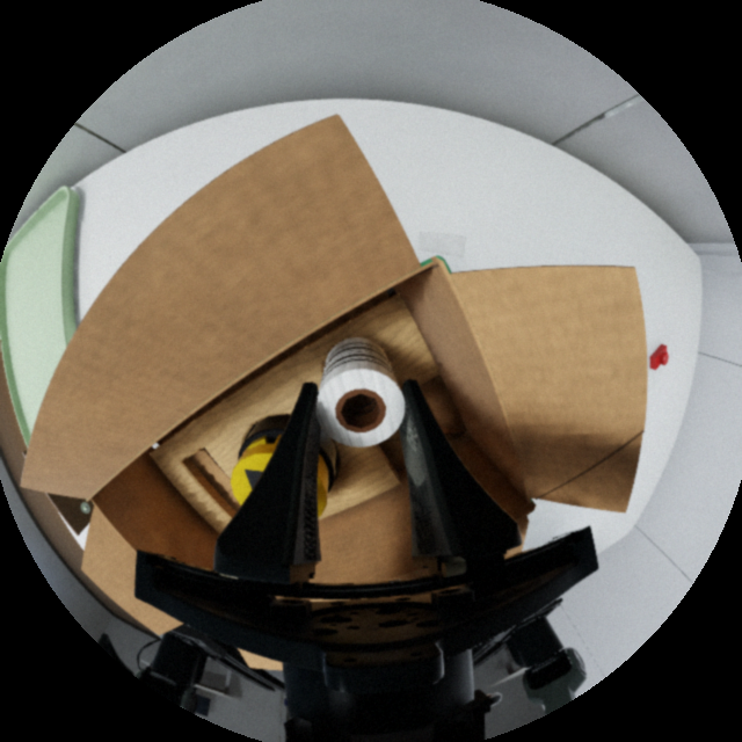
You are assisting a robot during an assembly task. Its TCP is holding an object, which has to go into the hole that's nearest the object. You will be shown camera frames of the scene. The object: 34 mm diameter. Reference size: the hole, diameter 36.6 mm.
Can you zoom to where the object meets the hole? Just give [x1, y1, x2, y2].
[280, 280, 430, 430]
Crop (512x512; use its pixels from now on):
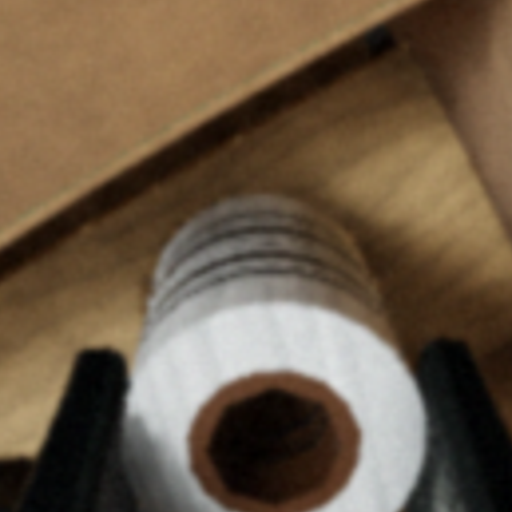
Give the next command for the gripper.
Swing the object's back end 7° toward the top of the picture, pivoting on its leading end. Shift the object 4.4 mm toward the bottom of the picture. Then guide it straight in.
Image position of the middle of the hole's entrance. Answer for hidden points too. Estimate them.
[259, 313]
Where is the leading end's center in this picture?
[261, 300]
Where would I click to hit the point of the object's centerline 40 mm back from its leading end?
[272, 423]
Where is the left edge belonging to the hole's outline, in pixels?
[141, 316]
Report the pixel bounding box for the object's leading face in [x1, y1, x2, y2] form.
[153, 195, 369, 397]
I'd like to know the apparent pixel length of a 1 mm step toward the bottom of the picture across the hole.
5.8
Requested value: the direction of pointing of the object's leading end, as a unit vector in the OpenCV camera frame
[-0.08, -0.36, 0.93]
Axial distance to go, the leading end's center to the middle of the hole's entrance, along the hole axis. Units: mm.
Unclear from nearly end-on: probably 0 to 11 mm. A side view would settle it.
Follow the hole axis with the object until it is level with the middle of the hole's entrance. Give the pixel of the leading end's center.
[259, 287]
